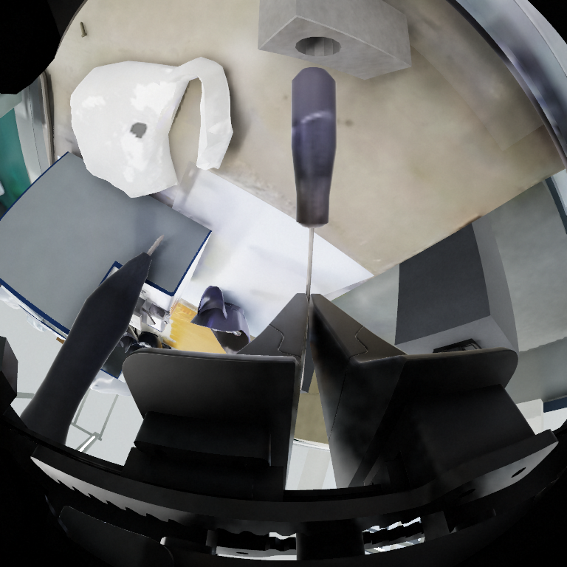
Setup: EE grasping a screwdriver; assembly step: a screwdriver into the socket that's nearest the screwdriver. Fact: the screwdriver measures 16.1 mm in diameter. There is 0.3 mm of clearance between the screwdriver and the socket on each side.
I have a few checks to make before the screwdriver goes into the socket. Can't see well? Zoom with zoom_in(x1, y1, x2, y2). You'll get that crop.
zoom_in(170, 0, 420, 250)
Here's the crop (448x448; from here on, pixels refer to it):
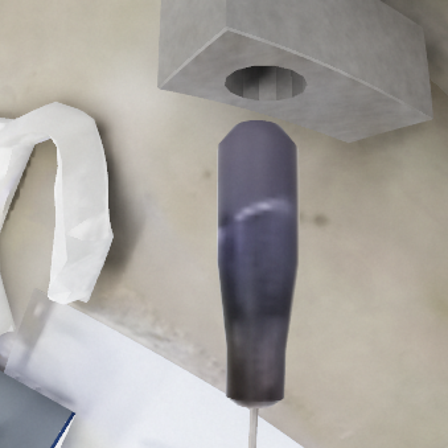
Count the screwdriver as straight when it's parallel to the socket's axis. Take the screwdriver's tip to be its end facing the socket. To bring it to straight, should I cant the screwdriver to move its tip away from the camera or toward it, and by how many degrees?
Tip away from the camera, 2°
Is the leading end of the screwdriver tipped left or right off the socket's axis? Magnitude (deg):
0°
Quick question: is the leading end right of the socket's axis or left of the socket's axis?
Left
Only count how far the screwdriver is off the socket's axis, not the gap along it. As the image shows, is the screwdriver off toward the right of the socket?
No
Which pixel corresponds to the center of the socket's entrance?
(265, 84)
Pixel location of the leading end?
(257, 128)
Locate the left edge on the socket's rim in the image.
(224, 84)
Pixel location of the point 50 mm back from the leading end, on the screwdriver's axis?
(255, 367)
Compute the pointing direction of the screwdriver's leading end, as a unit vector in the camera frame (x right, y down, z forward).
[0.01, -0.93, -0.37]
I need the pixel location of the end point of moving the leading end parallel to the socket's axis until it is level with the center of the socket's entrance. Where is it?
(257, 83)
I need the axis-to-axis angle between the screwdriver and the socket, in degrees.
2°
